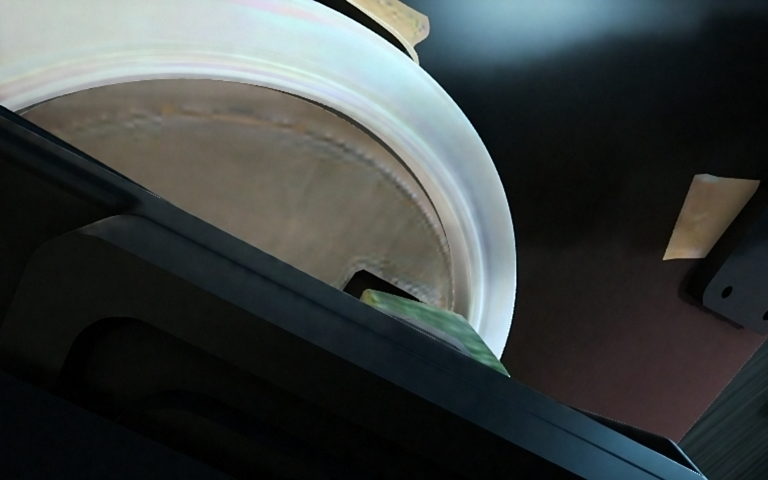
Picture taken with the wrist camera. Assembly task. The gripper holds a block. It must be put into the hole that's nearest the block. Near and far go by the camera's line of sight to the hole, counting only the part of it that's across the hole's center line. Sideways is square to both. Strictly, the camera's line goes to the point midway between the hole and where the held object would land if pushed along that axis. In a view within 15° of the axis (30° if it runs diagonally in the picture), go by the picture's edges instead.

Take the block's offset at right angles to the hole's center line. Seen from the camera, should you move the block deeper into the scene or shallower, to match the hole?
Deeper

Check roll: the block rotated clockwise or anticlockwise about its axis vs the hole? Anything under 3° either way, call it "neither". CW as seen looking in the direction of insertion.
Anticlockwise

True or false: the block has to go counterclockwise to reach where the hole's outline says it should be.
False.

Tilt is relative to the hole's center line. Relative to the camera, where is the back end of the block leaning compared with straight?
Toward the camera
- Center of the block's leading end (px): (392, 348)
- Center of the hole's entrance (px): (368, 339)
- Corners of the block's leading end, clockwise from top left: (363, 284), (464, 313), (418, 405), (320, 385)
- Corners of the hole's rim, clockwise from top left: (359, 266), (445, 311), (375, 402), (284, 370)
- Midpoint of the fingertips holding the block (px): (395, 394)
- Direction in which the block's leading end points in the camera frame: [-0.25, -0.35, 0.90]
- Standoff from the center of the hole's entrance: 16 mm
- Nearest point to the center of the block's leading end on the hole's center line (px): (387, 373)
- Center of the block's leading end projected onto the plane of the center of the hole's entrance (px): (372, 316)
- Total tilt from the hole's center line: 9°
